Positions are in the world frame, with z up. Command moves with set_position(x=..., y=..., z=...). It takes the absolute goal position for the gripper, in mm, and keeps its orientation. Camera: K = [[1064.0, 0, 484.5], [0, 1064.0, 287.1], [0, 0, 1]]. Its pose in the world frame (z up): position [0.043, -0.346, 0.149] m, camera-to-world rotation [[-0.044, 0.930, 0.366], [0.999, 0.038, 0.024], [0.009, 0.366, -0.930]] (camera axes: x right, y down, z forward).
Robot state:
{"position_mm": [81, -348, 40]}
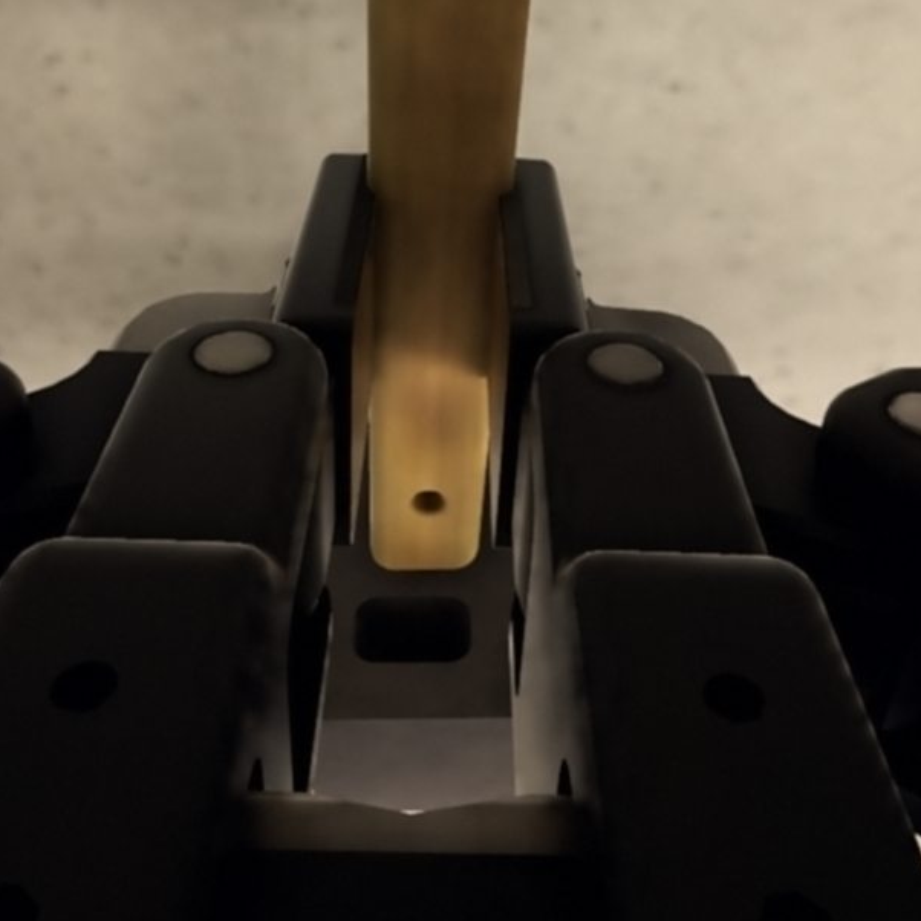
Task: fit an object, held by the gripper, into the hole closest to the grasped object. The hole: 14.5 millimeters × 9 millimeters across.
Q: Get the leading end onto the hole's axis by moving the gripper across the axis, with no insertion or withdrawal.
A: set_position(x=83, y=-349, z=47)
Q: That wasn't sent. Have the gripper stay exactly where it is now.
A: set_position(x=81, y=-348, z=40)
